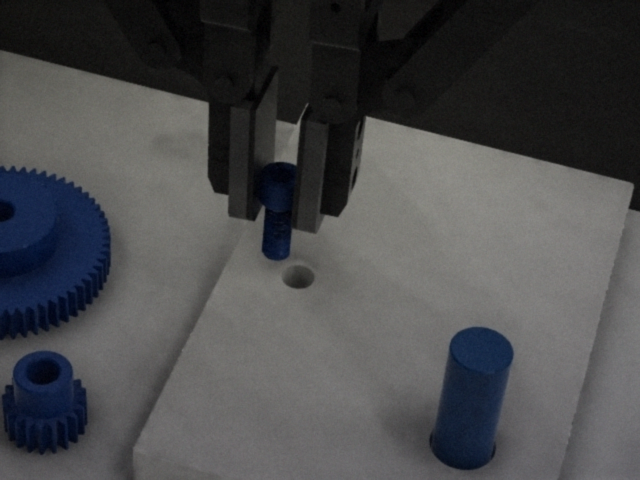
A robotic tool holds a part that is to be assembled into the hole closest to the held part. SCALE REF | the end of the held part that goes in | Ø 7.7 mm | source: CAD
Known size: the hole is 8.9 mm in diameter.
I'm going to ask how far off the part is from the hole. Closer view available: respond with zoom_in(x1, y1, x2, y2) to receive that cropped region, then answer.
zoom_in(220, 180, 370, 330)
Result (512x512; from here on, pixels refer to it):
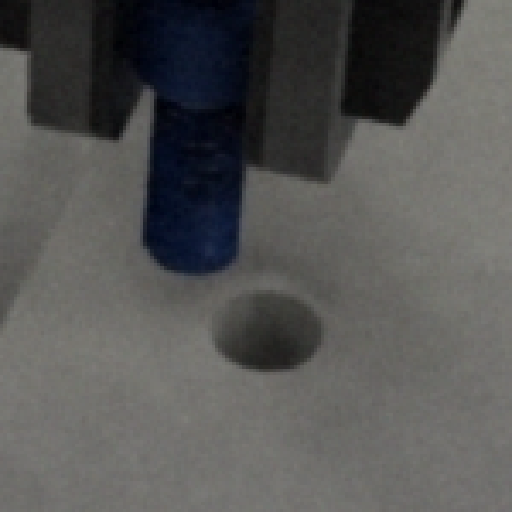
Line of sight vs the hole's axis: 45°
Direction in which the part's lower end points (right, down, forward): [-0.09, 0.78, 0.63]
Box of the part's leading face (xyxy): [141, 215, 238, 276]
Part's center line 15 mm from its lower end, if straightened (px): [200, 109]
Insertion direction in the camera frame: [-0.07, 0.72, 0.69]
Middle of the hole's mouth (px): [266, 329]
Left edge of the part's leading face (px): [140, 241]
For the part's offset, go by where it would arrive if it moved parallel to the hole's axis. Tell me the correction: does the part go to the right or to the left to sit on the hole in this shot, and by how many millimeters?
To the right, 7 millimeters
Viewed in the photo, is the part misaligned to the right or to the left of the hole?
Left
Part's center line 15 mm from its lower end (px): [202, 99]
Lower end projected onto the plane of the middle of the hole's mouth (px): [183, 333]
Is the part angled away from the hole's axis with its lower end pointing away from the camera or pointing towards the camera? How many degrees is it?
5° towards
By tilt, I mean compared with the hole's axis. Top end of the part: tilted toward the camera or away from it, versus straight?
Away
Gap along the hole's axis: 10 mm
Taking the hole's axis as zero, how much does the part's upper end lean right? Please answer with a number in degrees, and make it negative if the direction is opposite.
+1
